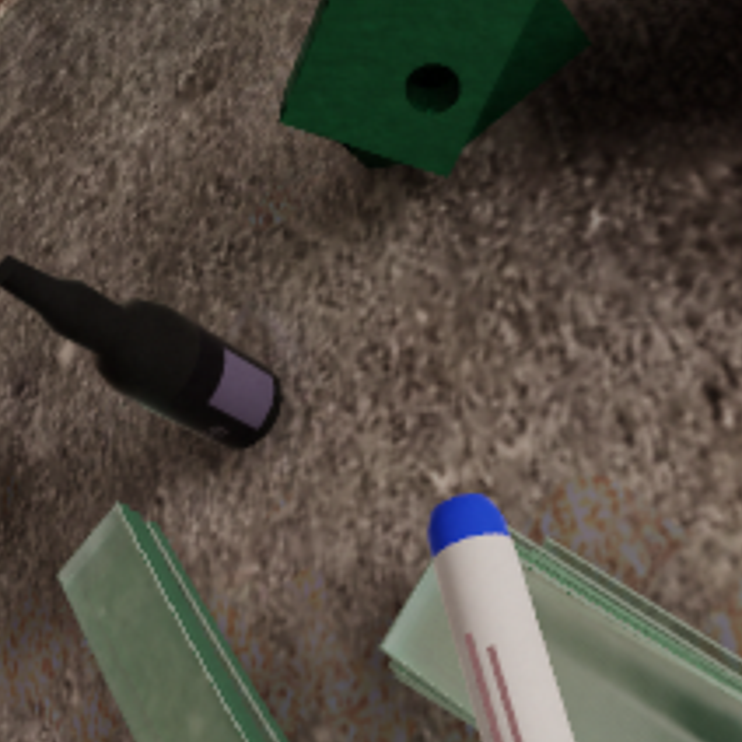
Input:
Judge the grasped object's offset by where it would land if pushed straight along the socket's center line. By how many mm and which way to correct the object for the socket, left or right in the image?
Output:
2.7 mm right

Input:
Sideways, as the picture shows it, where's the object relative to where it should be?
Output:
Too far left

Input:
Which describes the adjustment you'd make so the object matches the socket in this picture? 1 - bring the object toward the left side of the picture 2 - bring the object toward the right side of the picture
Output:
2

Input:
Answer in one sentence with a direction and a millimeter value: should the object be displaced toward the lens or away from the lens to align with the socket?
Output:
It should be displaced 2.1 mm away from the lens.

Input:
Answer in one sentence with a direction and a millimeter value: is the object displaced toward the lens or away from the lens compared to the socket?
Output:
It is displaced 2.1 mm toward the lens.

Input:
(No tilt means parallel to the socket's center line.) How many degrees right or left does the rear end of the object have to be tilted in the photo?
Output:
9° left.

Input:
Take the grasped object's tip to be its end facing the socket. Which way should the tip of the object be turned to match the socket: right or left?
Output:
Right

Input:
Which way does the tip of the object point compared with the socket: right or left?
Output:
Left

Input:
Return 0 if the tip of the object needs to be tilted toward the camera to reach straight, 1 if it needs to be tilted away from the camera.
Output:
1

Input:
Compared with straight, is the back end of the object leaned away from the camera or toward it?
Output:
Away from the camera

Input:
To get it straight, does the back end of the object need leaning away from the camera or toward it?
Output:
Toward the camera
